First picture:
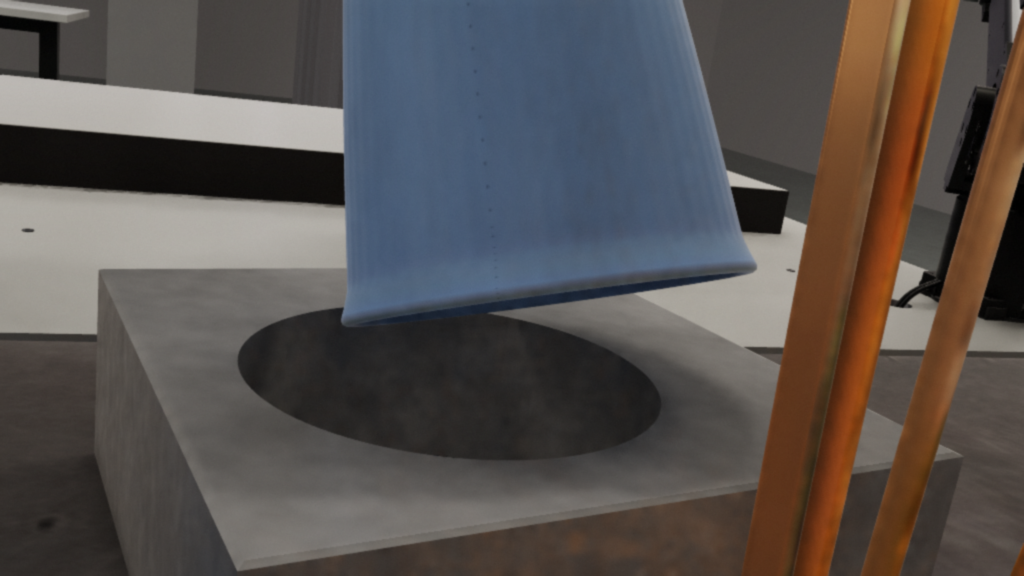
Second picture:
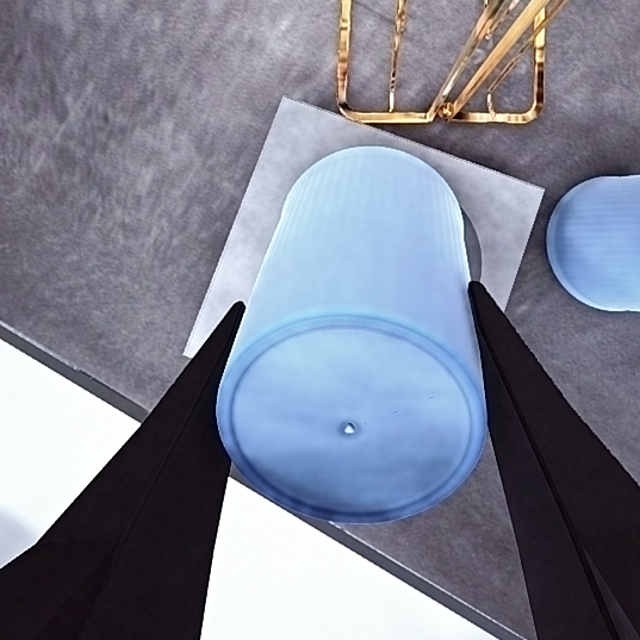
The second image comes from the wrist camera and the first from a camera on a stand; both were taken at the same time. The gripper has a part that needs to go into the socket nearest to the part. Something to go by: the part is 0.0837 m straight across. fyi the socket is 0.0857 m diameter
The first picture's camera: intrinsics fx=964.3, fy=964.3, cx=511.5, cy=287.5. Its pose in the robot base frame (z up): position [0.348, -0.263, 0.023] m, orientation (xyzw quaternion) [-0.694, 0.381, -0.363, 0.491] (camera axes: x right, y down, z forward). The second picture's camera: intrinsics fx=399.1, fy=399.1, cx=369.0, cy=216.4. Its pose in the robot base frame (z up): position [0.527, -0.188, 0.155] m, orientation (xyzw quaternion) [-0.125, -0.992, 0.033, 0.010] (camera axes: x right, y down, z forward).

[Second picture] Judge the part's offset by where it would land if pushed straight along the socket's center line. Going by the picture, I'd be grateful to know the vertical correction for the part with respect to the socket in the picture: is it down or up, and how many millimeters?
Down, 12.1 mm
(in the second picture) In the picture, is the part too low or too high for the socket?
It's too high in the picture.
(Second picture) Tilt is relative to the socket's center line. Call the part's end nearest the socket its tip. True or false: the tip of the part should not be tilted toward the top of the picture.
True
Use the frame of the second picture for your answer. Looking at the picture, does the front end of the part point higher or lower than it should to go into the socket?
higher
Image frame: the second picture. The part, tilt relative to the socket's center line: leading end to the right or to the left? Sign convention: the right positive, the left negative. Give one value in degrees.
3
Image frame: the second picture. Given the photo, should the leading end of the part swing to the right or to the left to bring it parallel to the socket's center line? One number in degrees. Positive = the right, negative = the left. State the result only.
-3
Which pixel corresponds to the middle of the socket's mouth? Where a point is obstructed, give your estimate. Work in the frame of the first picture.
[453, 367]
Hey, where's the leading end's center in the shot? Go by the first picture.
[548, 300]
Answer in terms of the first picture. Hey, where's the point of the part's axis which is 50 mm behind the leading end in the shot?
[516, 60]
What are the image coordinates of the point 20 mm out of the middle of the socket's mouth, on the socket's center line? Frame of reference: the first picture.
[465, 274]
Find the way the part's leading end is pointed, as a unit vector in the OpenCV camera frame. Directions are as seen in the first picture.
[0.13, 0.99, -0.04]
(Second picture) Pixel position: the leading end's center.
[371, 237]
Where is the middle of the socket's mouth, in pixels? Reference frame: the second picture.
[396, 262]
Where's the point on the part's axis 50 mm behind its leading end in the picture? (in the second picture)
[364, 291]
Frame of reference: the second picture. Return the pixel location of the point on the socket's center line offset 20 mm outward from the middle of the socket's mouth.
[399, 264]
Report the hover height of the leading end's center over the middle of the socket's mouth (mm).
16.3 mm
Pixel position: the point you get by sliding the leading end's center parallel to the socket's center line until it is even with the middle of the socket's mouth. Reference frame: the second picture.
[370, 237]
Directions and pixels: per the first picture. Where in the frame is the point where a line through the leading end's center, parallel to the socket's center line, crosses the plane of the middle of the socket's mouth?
[537, 375]
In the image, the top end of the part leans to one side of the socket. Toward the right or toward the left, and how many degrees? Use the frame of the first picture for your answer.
Toward the left, 15°
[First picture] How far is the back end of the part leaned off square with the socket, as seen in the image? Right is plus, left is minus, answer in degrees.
-15°
